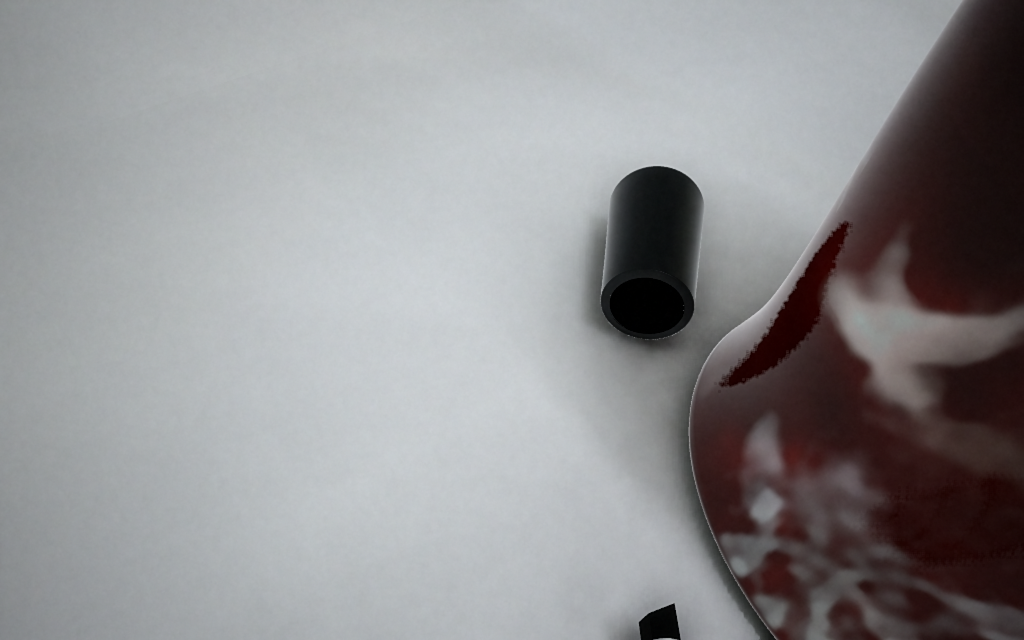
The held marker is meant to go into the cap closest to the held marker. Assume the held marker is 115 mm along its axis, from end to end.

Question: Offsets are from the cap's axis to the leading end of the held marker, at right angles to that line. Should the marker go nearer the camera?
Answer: Yes

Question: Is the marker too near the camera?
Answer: No

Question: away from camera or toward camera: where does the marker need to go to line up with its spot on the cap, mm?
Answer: toward camera, 2.2 mm

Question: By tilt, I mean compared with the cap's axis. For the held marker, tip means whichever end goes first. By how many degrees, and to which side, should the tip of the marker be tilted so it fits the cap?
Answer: 12° to the right

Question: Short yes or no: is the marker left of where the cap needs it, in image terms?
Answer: No

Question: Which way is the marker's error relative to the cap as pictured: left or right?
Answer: Right

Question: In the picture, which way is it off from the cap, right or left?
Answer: right
